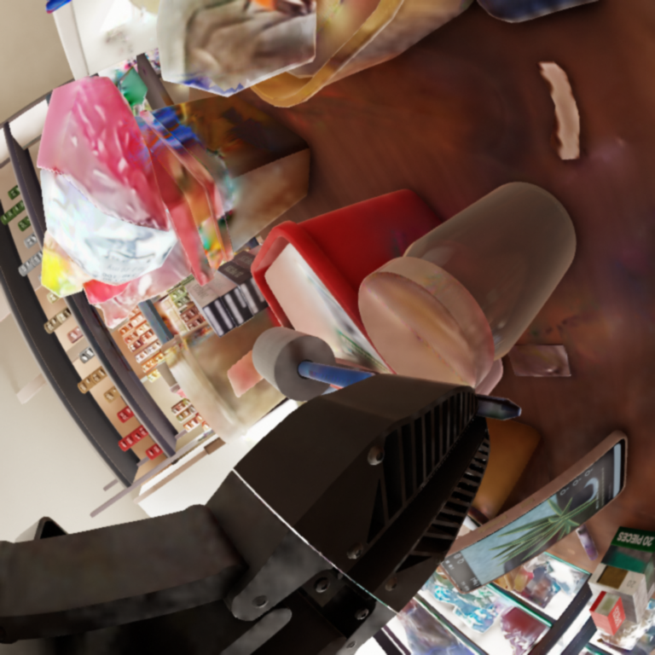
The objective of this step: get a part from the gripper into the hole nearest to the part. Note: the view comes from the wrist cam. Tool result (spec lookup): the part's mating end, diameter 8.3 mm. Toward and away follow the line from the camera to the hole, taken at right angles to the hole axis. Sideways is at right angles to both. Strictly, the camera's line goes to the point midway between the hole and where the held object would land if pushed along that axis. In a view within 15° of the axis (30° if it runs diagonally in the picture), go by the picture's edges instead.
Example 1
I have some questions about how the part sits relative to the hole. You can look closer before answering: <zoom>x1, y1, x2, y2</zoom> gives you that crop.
<zoom>260, 320, 360, 420</zoom>
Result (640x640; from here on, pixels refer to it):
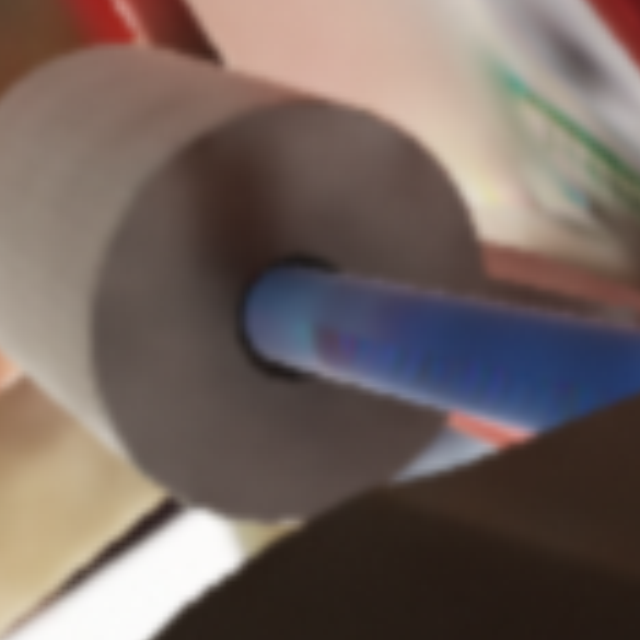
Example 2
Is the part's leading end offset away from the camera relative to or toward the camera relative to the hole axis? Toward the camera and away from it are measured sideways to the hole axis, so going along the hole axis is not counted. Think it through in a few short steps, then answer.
Leading end at (272, 310), hole at (296, 317)
Gap along the axis ≈ 0.9 mm
Pushed straight in, it lands at (267, 307)
Its miss has a component of 30.3 px toward the camera
Scale that way ≈ 10.74 px/mm
Offset = 30.3 / 10.74 = 2.8 mm
=> Toward
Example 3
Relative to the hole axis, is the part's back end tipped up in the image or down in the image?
Up
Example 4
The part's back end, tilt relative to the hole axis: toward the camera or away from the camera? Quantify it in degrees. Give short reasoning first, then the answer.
Leading end at (272, 310)
30 mm back along its center line: (485, 359)
If it were straight, that would be at (438, 401)
The difference has a component of 24.4 px away from the camera
At about 12.07 px/mm, that's 24.4 / 12.07 = 2.0 mm
Its back end leans asin(2.0 / 30) = 4° that way, so its leading end points toward the camera
=> Away, 4°
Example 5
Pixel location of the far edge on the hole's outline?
(347, 345)
